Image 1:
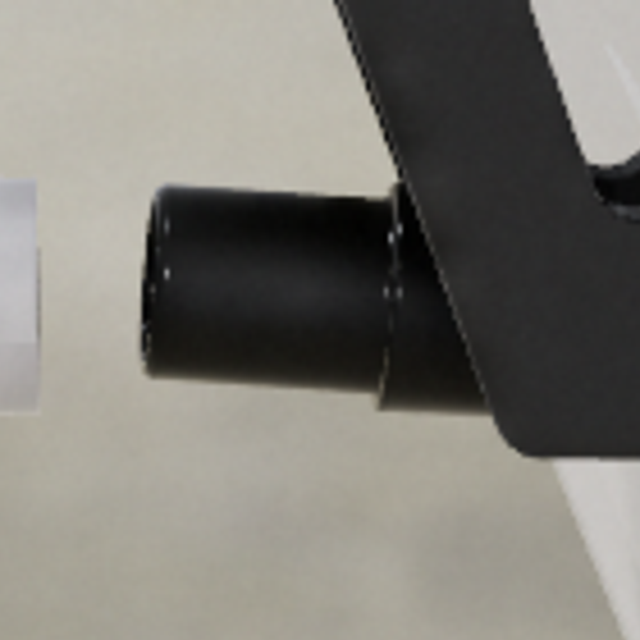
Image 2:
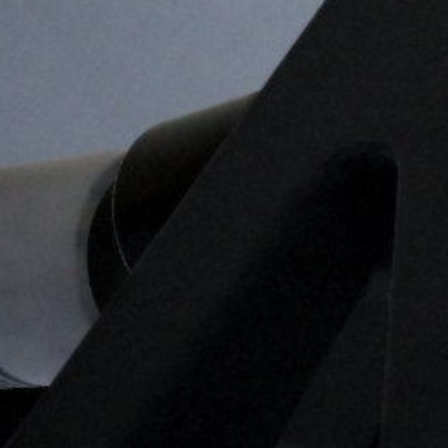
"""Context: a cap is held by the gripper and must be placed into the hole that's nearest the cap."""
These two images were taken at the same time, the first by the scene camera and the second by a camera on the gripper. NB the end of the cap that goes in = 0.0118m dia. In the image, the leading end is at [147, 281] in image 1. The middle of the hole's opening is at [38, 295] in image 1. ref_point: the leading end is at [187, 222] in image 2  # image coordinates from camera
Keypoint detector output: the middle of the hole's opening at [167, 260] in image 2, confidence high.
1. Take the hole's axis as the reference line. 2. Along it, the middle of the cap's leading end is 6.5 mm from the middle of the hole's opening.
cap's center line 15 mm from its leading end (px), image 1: [398, 298]
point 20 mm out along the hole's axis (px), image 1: [377, 287]
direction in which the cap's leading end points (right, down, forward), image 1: [-1.00, -0.07, 0.00]
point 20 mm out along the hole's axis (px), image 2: [409, 236]
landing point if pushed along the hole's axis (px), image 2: [113, 231]
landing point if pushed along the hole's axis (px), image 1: [39, 283]

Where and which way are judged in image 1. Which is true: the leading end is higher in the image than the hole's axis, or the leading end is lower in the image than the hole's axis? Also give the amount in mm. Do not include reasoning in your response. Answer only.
higher, 1 mm

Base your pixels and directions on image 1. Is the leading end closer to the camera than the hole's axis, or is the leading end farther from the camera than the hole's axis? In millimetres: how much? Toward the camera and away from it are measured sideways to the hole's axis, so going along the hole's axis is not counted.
farther, 4 mm

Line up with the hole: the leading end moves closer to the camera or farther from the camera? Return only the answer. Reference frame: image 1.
closer

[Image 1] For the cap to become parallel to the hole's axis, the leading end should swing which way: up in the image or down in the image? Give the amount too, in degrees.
down, 5 degrees

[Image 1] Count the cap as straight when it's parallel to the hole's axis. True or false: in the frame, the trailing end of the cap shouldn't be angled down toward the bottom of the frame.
True

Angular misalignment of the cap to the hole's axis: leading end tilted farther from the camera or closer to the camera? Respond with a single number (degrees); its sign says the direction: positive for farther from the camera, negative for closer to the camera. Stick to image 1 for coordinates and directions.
-3

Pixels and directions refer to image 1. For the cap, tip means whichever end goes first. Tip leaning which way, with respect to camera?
Toward the camera.
